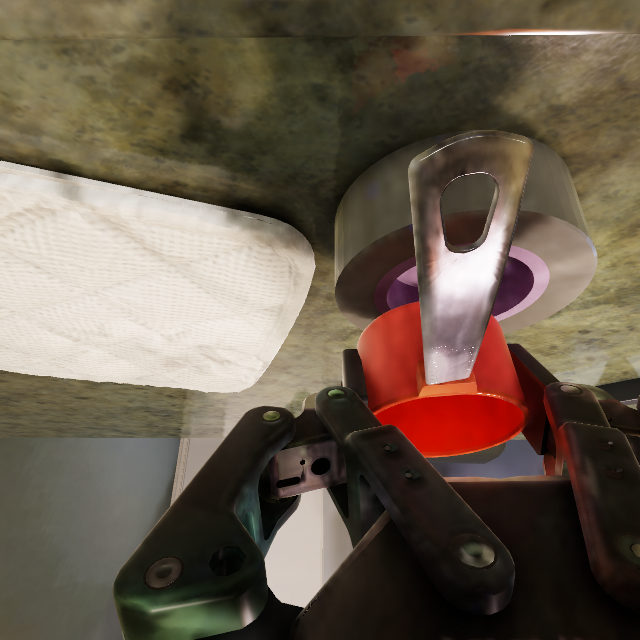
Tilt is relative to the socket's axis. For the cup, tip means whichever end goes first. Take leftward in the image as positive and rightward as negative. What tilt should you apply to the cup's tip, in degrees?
-3°
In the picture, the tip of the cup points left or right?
left
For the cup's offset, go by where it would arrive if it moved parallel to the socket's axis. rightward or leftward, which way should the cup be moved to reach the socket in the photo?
rightward
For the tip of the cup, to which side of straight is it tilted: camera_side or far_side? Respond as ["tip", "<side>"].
["tip", "far_side"]
